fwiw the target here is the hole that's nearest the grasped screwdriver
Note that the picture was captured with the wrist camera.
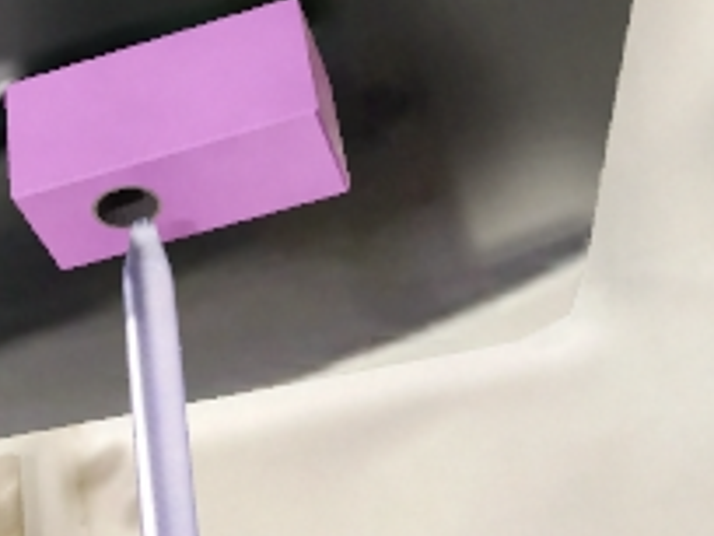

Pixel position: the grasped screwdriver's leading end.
(143, 224)
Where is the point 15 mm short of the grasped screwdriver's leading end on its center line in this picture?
(154, 345)
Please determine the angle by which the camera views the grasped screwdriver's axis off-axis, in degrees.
54
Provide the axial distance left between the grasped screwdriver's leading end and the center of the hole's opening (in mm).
4
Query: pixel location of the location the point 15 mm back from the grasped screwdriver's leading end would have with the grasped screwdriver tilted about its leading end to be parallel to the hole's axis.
(155, 343)
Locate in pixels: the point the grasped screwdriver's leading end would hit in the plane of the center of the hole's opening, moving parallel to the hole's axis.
(139, 194)
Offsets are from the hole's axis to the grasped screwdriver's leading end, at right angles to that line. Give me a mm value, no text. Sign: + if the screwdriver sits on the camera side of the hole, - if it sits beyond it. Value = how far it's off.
2
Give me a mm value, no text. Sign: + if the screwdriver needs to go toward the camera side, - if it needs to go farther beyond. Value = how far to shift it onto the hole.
-2
